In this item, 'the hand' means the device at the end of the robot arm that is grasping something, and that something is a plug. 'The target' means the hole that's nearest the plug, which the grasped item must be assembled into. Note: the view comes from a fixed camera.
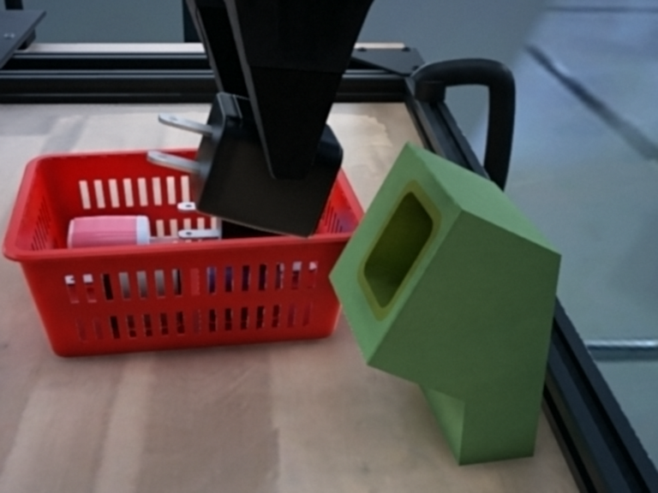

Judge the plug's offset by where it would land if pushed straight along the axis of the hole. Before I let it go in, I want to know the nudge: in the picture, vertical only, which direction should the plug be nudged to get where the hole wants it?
Down
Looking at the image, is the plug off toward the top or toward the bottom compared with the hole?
It's off toward the top of the image.
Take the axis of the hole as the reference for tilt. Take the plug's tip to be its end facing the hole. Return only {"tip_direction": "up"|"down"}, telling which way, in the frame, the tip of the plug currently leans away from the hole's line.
{"tip_direction": "up"}
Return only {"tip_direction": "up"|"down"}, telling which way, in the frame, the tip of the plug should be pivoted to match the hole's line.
{"tip_direction": "down"}
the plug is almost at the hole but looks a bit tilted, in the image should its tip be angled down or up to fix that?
its tip should be angled down.
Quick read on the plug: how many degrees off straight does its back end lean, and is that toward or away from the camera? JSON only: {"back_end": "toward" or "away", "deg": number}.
{"back_end": "away", "deg": 2}
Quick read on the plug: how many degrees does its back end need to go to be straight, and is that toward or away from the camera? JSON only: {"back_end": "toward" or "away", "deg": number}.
{"back_end": "toward", "deg": 2}
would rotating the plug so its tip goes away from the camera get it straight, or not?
yes
